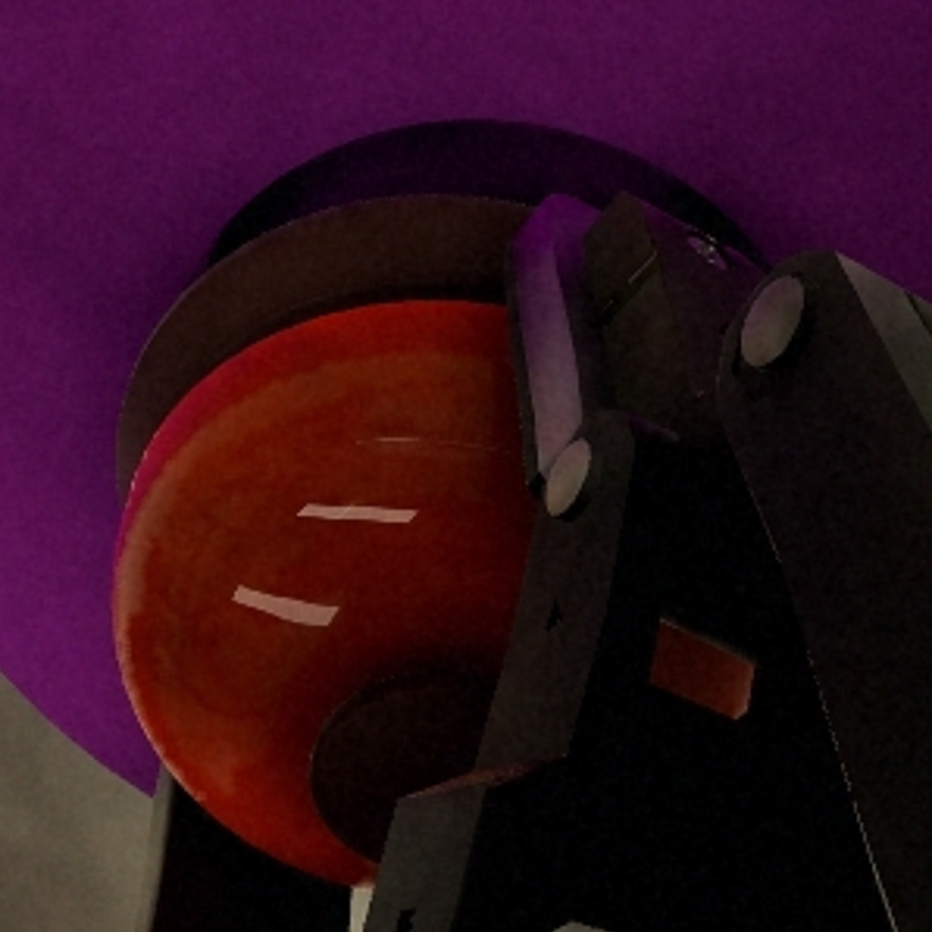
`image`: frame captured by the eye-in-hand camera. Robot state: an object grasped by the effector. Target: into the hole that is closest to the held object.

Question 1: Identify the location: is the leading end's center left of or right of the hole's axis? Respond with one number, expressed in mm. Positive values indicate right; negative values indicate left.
-2.8

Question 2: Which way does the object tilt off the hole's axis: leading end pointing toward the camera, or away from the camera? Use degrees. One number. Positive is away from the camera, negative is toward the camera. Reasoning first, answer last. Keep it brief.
If it were straight, the object would be seen about 31° from end-on
It's seen about 36° from end-on
Its back end leans 36 - 31 = 5° away from the camera, so its leading end points toward the camera
So: -5

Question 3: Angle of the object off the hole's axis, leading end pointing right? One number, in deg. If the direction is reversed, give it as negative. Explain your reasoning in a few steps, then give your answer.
Leading end at x=450, y=491
30 mm back along its center line: x=435, y=679
If it were straight, that would be at x=412, y=655
The difference has a component of 27.3 px right
At about 10.78 px/mm, that's 27.3 / 10.78 = 2.5 mm
Its back end leans asin(2.5 / 30) = 5° that way, so its leading end points left
So: -5

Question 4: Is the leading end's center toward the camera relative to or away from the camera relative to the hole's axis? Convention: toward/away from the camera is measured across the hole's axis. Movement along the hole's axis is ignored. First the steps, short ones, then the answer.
Leading end at x=450, y=491, hole at x=486, y=447
Gap along the axis ≈ 4.1 mm
Pushed straight in, it lands at x=455, y=472
Its miss has a component of 31.4 px away from the camera
Scale that way ≈ 7.81 px/mm
Offset = 31.4 / 7.81 = 4.0 mm
So: away
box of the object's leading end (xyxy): [120, 189, 780, 721]
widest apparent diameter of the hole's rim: 668 px
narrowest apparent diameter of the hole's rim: 577 px
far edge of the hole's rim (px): x=430, y=700
